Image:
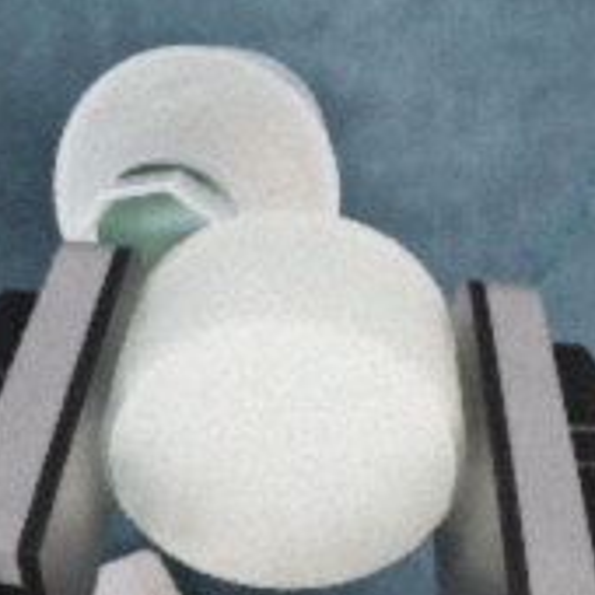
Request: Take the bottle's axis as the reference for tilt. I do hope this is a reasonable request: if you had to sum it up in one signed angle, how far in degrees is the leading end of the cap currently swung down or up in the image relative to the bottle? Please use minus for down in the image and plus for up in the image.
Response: +18°
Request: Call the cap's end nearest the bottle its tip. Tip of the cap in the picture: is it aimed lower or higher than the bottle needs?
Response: higher
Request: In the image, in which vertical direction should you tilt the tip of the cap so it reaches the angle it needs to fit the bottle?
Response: Down
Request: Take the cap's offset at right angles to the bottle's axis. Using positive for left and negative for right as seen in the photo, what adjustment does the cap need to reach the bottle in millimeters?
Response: +21.4 mm
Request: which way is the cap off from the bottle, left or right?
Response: right
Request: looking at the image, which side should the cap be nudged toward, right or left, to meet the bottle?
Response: left
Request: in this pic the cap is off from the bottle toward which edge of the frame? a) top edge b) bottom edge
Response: a
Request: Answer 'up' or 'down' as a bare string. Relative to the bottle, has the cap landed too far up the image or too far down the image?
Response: up
